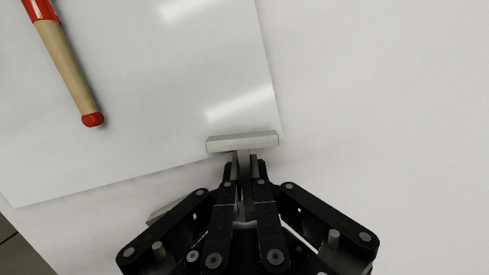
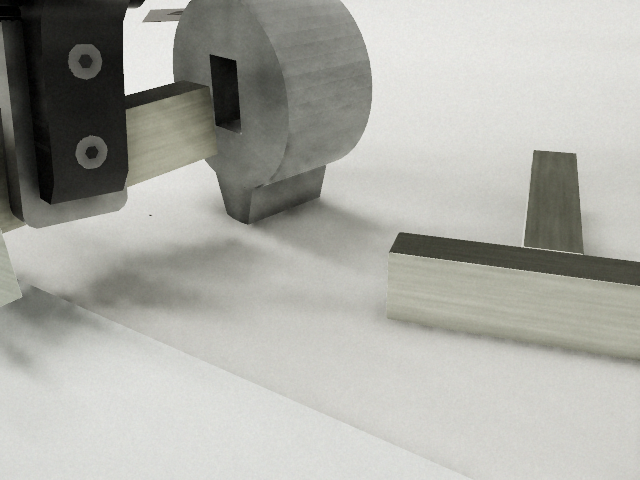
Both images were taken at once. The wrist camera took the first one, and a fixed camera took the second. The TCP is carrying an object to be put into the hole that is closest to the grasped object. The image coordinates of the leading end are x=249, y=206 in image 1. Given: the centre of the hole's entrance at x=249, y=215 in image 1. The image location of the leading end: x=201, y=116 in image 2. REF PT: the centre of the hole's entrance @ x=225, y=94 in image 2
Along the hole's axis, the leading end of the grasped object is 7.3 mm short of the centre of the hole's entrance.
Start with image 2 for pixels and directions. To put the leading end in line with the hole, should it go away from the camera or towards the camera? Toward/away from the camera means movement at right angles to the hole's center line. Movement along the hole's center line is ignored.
towards
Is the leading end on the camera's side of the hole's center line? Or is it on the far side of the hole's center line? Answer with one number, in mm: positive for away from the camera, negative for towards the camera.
1.3
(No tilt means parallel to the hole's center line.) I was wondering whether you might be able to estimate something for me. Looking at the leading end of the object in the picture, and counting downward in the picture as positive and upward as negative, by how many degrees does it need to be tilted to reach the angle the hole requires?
+3°
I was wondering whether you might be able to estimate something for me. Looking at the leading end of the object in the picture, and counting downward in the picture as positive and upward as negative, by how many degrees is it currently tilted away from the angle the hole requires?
-3°
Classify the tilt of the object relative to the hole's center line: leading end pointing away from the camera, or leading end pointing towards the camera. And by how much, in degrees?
away, 3 deg
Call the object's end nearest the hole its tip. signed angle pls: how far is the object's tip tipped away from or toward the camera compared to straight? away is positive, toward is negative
+3°
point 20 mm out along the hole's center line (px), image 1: x=249, y=197
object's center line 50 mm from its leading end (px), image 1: x=244, y=157
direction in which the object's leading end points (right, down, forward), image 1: [0.10, 0.95, 0.28]
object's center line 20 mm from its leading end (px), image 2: x=129, y=139
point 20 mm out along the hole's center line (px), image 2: x=152, y=110
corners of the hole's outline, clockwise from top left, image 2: x=209, y=54, x=236, y=60, x=241, y=134, x=215, y=125
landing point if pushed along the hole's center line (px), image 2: x=226, y=110
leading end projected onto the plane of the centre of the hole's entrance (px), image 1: x=249, y=212
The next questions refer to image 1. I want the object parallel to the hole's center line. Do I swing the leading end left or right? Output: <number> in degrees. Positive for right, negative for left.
-4
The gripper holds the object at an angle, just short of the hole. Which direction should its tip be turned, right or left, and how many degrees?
Left, 4 degrees
